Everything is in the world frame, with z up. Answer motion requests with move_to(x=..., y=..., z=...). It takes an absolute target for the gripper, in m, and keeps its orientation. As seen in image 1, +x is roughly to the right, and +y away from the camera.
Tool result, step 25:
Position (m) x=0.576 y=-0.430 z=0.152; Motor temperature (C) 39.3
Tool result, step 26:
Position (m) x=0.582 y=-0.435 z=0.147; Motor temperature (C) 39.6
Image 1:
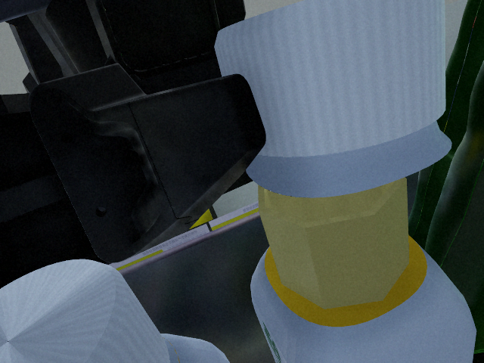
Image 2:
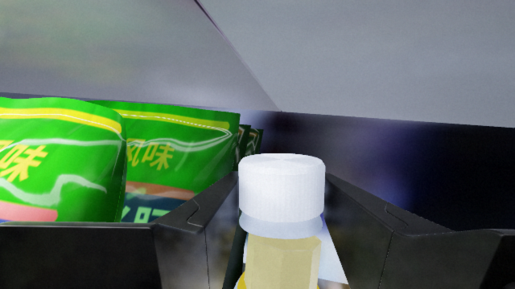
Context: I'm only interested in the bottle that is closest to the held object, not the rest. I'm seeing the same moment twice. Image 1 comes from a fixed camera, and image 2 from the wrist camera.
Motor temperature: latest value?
39.6 C

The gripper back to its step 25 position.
move_to(x=0.576, y=-0.430, z=0.152)
